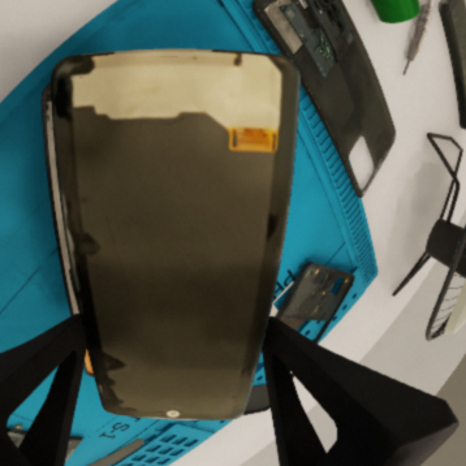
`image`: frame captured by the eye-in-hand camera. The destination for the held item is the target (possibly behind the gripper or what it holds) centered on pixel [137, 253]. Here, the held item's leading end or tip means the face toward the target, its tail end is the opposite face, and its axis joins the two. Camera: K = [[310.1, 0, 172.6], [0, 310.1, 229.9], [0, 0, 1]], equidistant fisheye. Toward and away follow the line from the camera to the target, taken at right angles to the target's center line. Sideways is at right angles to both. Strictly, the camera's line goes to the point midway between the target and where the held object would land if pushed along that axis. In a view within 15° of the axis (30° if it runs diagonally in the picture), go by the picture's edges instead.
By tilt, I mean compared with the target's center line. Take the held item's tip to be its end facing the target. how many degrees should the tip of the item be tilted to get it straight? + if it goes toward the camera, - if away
+11.2°

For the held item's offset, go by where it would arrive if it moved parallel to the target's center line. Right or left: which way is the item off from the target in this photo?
It's off to the right.

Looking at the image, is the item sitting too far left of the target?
No

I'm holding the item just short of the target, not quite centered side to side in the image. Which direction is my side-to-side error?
Rightward.

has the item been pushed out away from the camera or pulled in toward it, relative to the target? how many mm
pulled in toward the camera, 3.8 mm

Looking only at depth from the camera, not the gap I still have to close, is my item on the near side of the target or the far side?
It's on the near side.

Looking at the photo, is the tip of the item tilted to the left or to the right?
To the right.

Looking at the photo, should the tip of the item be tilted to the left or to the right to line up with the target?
To the left.
